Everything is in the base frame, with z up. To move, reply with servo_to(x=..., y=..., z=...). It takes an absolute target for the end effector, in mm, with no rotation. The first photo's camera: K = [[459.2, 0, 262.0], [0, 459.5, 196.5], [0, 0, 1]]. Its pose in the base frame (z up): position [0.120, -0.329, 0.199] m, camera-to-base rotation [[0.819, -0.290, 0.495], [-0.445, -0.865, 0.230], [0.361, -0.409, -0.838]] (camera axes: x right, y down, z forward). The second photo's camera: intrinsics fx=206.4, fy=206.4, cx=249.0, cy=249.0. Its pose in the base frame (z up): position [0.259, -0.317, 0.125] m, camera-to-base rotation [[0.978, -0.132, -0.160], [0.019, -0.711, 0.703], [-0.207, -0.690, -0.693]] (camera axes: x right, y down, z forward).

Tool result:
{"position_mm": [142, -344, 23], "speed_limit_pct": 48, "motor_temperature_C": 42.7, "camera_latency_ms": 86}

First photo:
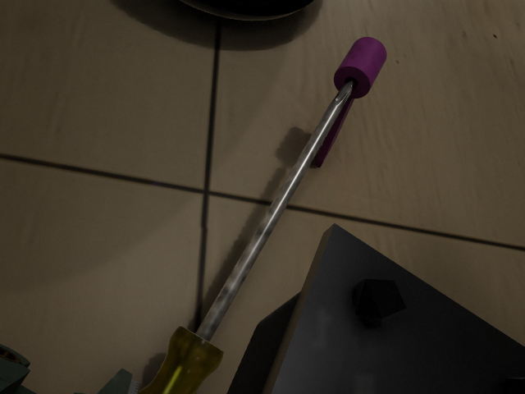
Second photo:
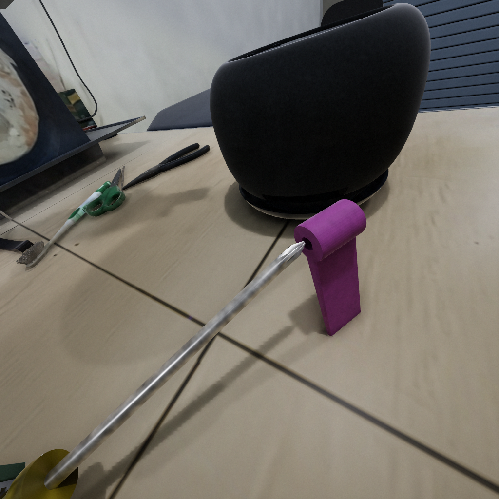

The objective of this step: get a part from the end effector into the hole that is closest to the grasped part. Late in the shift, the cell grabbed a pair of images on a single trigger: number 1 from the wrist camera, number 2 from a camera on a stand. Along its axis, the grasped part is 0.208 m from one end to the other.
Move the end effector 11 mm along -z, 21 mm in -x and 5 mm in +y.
servo_to(x=121, y=-339, z=12)
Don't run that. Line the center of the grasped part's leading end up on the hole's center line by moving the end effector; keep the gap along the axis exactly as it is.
servo_to(x=142, y=-344, z=21)
